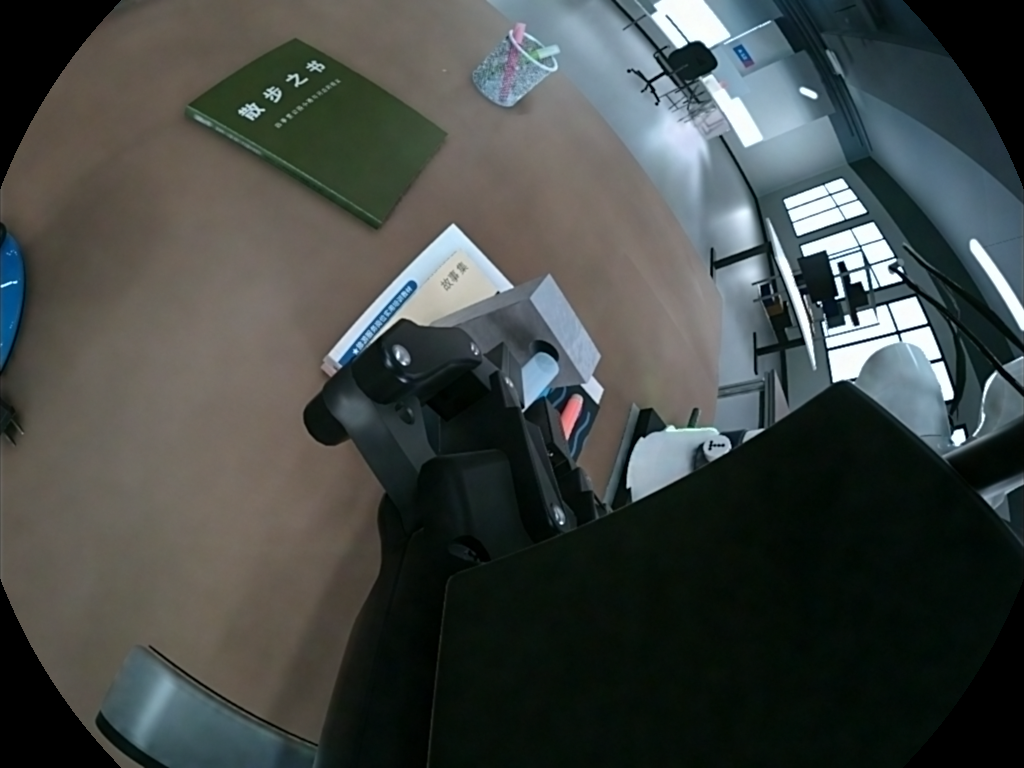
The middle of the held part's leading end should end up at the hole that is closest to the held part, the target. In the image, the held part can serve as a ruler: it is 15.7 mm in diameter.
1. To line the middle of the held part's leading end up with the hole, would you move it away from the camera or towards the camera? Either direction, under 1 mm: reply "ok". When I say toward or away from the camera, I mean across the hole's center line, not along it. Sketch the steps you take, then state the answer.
Leading end at (546, 364), hole at (544, 352)
Gap along the axis ≈ 2.0 mm
Pushed straight in, it lands at (548, 361)
Its miss has a component of 5.5 px away from the camera
Scale that way ≈ 1.19 px/mm
Offset = 5.5 / 1.19 = 4.6 mm
Answer: Towards

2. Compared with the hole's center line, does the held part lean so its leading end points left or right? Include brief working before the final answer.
Leading end at (546, 364)
20 mm back along its center line: (524, 387)
If it were straight, that would be at (530, 390)
The difference has a component of 6.5 px left
At about 1.97 px/mm, that's 6.5 / 1.97 = 3.3 mm
Its tail end leans asin(3.3 / 20) = 9° that way, so its leading end points right
Answer: Right

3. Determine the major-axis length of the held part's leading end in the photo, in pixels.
28 px

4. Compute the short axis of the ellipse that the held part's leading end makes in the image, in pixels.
17 px

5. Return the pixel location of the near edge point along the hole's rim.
(549, 343)

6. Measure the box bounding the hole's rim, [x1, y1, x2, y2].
[529, 339, 559, 364]

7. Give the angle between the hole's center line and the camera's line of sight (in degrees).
50°

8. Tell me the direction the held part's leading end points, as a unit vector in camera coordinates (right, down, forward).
[0.61, -0.62, 0.50]
